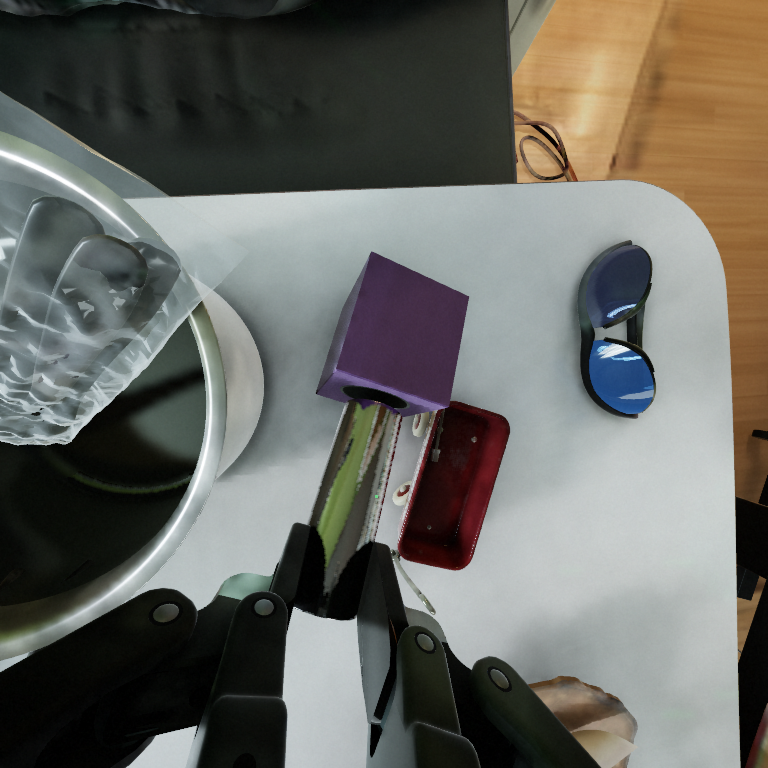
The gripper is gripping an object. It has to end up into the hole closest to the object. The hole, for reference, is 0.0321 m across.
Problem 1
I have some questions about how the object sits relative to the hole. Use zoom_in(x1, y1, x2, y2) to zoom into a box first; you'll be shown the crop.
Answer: zoom_in(230, 310, 550, 630)
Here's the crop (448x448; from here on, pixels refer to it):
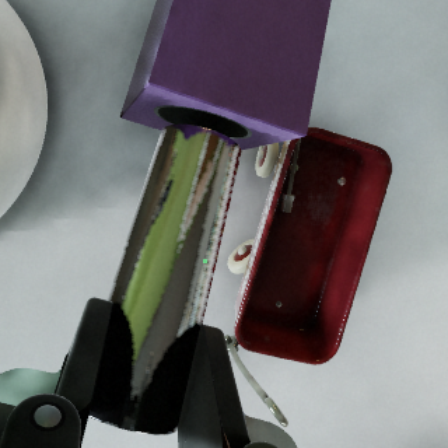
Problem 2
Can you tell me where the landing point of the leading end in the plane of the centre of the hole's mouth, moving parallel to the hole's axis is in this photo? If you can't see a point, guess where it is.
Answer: (206, 123)
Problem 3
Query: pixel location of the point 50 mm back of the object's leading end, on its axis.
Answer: (158, 299)
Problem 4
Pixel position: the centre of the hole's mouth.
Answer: (202, 123)
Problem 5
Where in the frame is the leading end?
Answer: (201, 142)
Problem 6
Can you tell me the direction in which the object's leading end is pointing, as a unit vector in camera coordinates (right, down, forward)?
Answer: [0.24, -0.87, 0.43]
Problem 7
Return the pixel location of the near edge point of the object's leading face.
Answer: (205, 127)
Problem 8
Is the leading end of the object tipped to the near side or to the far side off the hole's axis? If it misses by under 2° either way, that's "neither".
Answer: Far side
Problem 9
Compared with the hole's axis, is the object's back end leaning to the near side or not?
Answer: Yes
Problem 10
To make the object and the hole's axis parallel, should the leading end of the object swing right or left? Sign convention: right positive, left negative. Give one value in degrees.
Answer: -1
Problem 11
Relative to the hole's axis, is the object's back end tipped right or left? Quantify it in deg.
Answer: Left, 1°
